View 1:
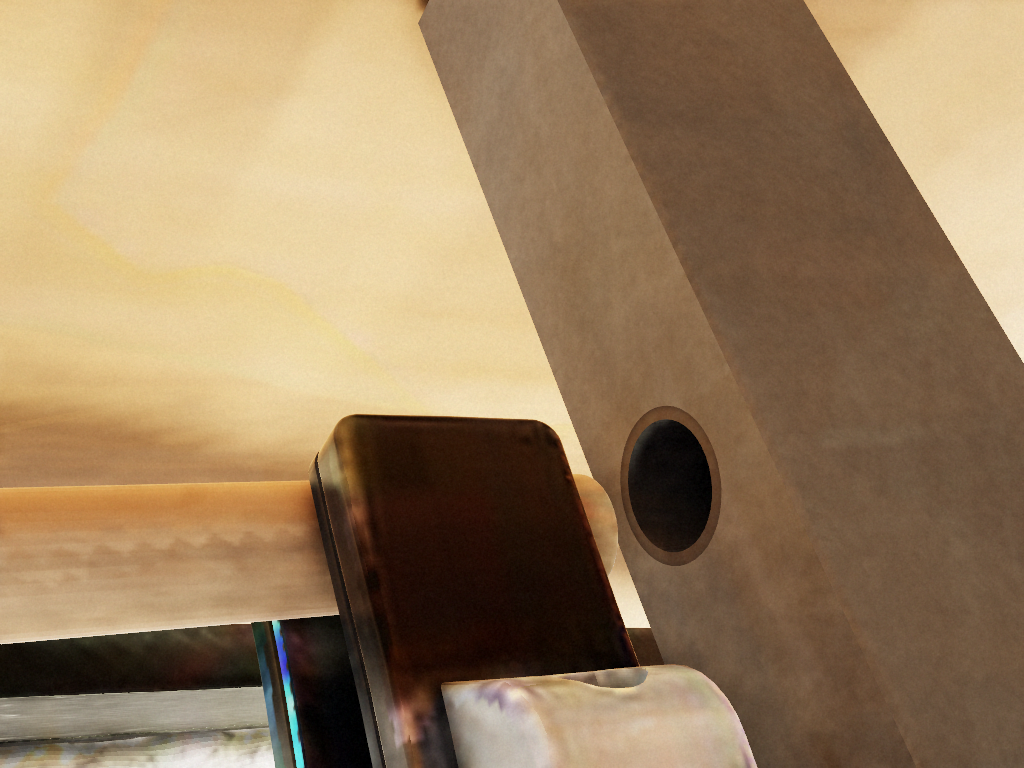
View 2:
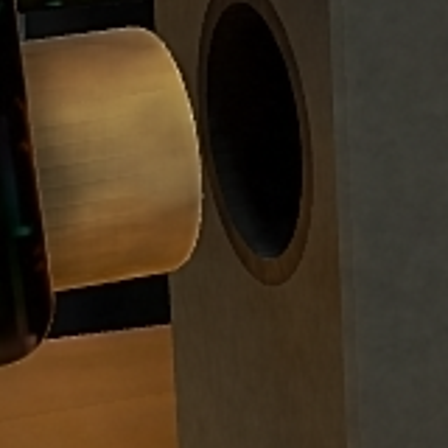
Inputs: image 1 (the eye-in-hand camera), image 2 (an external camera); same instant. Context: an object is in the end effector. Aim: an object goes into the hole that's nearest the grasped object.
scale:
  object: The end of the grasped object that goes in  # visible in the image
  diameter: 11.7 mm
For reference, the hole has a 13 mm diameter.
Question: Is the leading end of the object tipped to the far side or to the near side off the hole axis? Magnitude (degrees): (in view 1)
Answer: 0 deg
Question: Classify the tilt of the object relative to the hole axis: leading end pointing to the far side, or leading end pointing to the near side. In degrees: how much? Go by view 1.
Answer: 0 deg
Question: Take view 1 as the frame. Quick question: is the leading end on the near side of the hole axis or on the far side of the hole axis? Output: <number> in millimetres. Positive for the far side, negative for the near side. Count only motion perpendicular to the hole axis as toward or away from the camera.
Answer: 4.9
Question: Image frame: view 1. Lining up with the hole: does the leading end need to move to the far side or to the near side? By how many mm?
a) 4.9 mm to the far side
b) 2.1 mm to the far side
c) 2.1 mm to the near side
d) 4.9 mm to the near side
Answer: d
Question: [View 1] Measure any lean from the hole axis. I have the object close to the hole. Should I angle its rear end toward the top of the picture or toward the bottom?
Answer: Bottom
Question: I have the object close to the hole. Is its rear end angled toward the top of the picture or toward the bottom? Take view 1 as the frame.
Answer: Top
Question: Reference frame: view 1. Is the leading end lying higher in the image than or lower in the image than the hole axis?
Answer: Lower
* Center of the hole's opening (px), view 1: (668,485)
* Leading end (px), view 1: (586,532)
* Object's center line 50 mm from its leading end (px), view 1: (52,560)
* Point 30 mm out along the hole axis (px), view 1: (391,505)
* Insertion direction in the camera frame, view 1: [0.85, -0.01, 0.52]
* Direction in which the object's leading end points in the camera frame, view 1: [0.85, 0.02, 0.53]
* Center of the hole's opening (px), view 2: (252,131)
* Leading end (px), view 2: (165,146)
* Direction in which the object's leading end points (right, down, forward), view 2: [0.92, -0.14, 0.36]
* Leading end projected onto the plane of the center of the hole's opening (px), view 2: (298,128)
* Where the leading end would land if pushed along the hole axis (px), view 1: (641,527)
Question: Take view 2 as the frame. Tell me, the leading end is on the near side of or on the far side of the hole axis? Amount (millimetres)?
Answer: Near side, 6.3 mm
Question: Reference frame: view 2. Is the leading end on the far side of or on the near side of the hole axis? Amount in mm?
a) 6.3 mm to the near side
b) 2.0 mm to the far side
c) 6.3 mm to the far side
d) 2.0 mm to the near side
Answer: a
